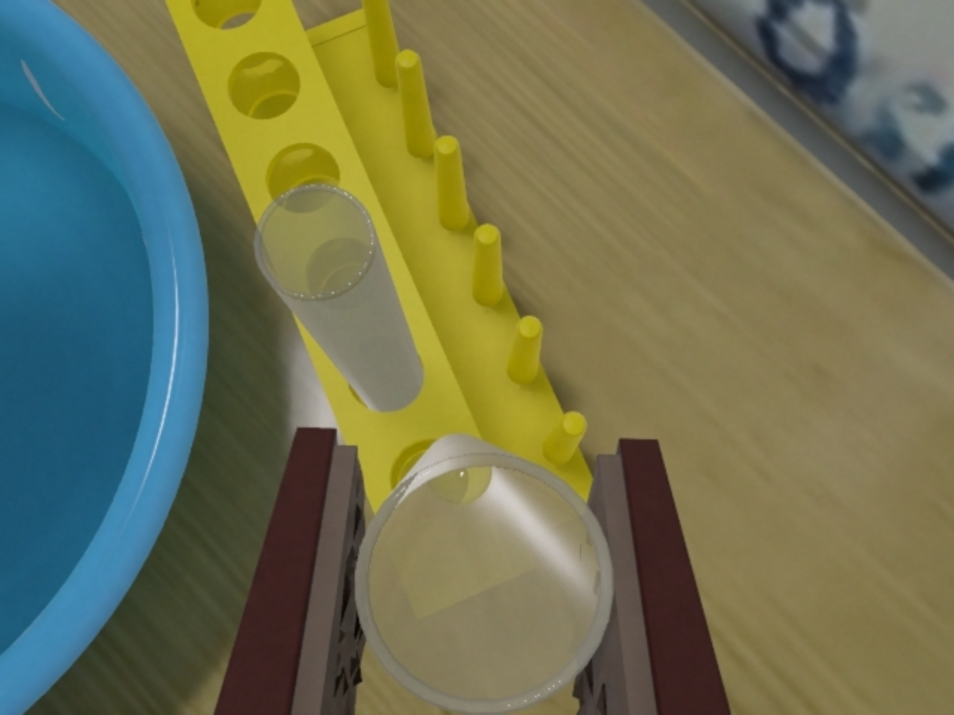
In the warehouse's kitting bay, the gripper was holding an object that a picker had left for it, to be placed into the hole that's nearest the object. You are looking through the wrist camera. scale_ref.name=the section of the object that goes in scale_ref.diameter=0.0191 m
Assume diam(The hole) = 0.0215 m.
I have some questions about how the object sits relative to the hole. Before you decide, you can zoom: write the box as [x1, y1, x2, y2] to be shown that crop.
[360, 340, 600, 580]
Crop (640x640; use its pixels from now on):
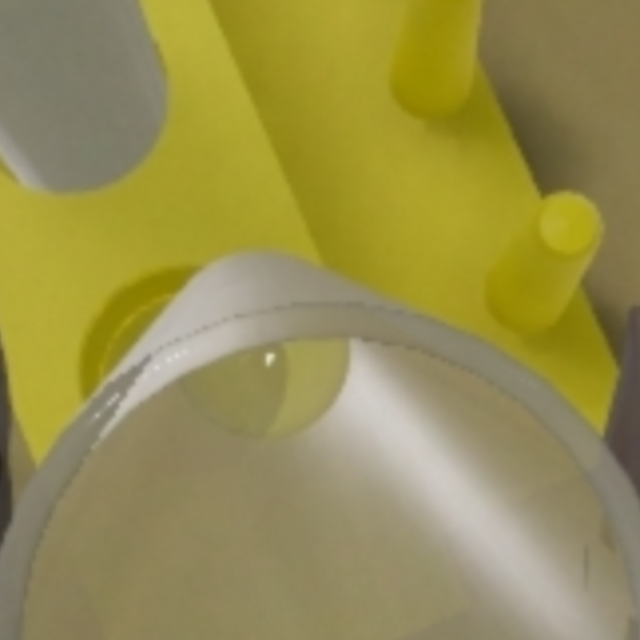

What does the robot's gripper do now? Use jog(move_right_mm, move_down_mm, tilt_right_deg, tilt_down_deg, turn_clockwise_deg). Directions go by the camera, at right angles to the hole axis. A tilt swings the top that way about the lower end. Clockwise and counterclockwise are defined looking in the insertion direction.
jog(-8.1, 2.3, -2, -8, 0)

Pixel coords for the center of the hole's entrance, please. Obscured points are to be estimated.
(182, 369)

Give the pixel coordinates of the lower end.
(260, 345)

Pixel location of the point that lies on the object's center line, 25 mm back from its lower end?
(263, 357)

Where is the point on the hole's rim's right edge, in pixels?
(289, 369)

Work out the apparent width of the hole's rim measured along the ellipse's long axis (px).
213

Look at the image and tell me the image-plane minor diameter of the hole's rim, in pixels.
209

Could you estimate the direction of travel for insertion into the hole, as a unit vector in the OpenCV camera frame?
[0.01, 0.20, 0.98]

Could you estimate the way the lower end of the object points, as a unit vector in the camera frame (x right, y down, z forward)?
[-0.03, 0.07, 1.00]

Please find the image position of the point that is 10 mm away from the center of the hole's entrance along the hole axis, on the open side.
(177, 361)

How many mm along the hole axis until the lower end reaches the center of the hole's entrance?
Unclear from nearly end-on: probably 0 to 17 mm. A side view would settle it.

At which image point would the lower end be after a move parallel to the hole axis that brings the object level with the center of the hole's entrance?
(261, 347)
